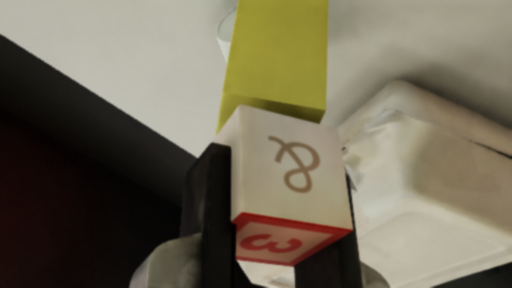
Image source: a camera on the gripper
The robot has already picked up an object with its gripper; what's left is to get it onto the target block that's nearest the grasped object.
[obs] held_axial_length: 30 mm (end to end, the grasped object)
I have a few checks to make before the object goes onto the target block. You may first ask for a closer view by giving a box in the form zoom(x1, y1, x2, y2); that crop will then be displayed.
zoom(130, 28, 390, 288)
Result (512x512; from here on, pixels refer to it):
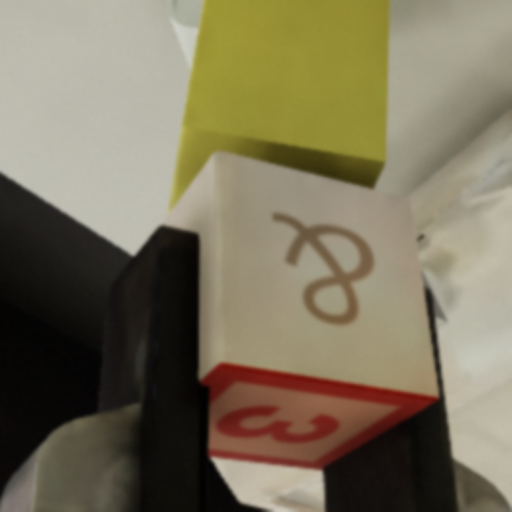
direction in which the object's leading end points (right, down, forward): [-0.03, -0.85, 0.52]
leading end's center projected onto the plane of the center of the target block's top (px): (270, 202)
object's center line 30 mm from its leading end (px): (278, 425)
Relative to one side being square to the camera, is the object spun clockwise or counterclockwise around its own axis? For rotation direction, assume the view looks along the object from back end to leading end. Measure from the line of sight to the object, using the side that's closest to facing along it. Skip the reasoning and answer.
clockwise
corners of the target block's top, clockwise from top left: (180, 125), (388, 161), (339, 269), (162, 239)
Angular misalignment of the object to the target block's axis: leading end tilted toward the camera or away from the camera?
toward
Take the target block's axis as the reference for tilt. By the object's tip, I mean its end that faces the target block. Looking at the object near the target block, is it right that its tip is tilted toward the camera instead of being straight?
Yes
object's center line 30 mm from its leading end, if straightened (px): (248, 420)
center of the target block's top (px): (267, 203)
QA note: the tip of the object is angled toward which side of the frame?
Left
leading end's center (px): (268, 227)
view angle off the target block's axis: 54 degrees
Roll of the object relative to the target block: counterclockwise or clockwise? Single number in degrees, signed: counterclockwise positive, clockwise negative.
-17
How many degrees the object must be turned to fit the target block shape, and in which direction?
17° counterclockwise
